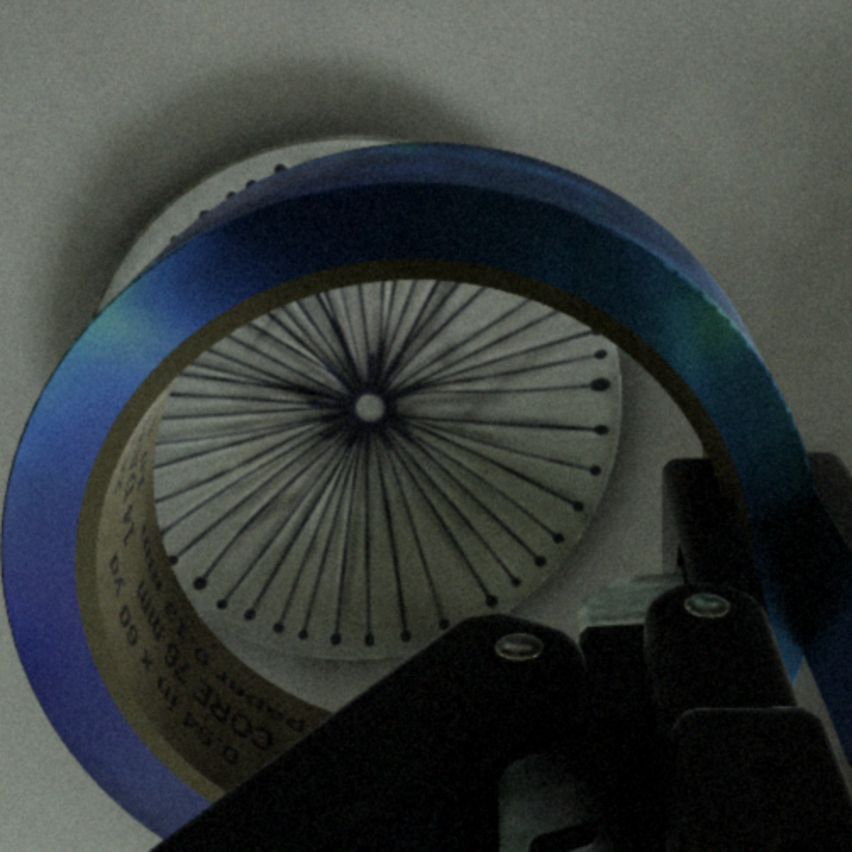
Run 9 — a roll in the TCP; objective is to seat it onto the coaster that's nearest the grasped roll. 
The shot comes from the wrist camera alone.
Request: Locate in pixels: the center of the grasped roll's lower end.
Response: (432, 492)

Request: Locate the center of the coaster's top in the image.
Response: (356, 406)

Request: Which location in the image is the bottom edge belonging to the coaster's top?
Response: (363, 662)

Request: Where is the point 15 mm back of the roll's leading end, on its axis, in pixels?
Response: (425, 544)

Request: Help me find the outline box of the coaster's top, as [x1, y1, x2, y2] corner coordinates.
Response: [79, 136, 617, 662]

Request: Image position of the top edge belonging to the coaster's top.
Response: (349, 133)

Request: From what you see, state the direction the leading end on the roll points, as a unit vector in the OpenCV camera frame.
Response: [-0.06, -0.30, 0.95]

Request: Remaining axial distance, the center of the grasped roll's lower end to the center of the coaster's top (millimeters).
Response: Can't tell exactly from nearly end-on: probably 68 to 95 mm. A side view would help.

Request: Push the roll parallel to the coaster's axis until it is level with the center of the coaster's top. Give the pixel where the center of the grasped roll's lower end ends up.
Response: (440, 387)

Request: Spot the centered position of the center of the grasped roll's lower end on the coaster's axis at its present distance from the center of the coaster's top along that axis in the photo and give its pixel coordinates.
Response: (314, 520)

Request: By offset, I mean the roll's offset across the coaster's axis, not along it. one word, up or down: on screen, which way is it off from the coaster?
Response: up

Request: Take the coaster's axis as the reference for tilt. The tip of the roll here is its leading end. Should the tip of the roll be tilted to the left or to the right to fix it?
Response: The tip should be tilted to the left.

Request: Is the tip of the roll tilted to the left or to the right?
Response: The tip is tilted to the right.

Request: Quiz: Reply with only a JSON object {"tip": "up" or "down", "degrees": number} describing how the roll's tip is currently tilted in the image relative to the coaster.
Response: {"tip": "up", "degrees": 9}
